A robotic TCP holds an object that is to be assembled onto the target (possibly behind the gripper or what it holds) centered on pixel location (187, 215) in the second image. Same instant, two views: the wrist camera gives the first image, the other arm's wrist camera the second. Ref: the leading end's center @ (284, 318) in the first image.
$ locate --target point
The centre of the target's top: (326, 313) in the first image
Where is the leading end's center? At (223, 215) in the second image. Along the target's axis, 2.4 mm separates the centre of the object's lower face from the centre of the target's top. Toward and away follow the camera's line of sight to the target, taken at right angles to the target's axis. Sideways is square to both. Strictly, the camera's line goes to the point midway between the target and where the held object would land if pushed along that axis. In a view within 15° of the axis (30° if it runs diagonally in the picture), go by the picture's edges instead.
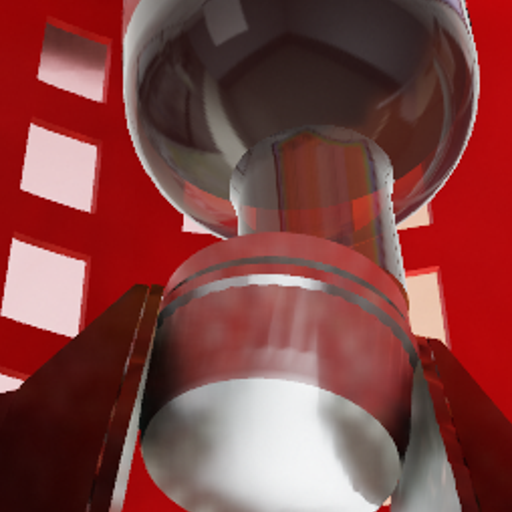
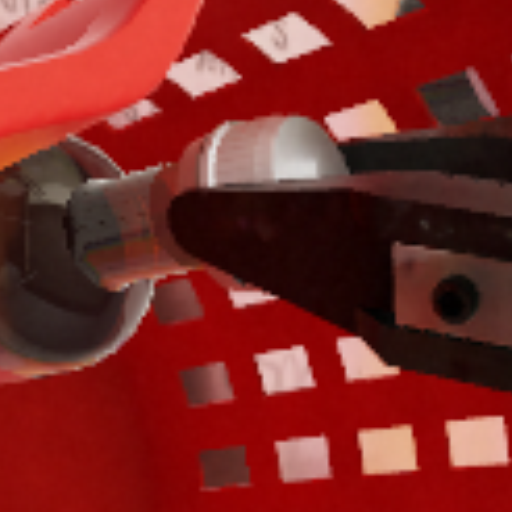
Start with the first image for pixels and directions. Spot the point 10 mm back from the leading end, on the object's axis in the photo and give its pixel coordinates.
(275, 410)
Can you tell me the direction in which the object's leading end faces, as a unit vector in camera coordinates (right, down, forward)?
[0.11, -0.71, 0.70]
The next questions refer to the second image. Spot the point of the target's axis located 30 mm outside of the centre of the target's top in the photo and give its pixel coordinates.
(364, 176)
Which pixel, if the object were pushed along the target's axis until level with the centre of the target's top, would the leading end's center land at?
(210, 217)
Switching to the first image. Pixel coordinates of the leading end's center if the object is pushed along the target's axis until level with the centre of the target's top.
(282, 297)
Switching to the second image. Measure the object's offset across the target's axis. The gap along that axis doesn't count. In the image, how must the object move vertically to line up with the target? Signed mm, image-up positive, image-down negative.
+1.0 mm
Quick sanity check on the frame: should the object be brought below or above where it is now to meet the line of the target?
Above
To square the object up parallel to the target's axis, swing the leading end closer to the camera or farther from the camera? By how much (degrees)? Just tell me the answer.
8° farther
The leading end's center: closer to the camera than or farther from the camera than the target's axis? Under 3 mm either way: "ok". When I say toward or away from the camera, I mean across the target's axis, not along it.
farther
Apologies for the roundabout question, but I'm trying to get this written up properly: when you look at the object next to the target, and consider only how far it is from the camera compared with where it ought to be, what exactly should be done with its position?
Move it closer to the camera
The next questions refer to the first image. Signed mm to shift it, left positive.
-3.6 mm
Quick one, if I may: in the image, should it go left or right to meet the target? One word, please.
right
